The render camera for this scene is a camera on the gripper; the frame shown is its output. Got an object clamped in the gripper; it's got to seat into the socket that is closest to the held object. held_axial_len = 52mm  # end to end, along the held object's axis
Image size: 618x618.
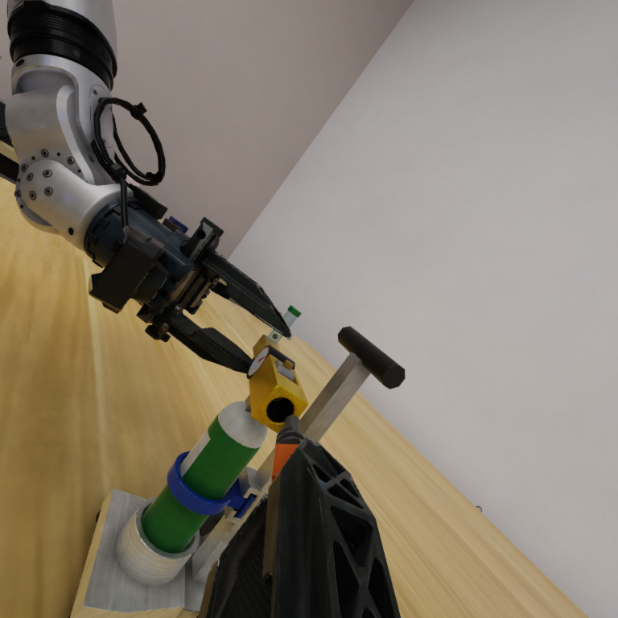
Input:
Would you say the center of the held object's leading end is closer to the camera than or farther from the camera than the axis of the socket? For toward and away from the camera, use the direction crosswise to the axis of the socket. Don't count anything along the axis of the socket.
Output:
Farther
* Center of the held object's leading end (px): [292, 416]
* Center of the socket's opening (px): [280, 410]
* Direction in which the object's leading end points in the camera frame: [0.00, -0.27, 0.96]
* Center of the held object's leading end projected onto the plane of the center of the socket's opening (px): [291, 412]
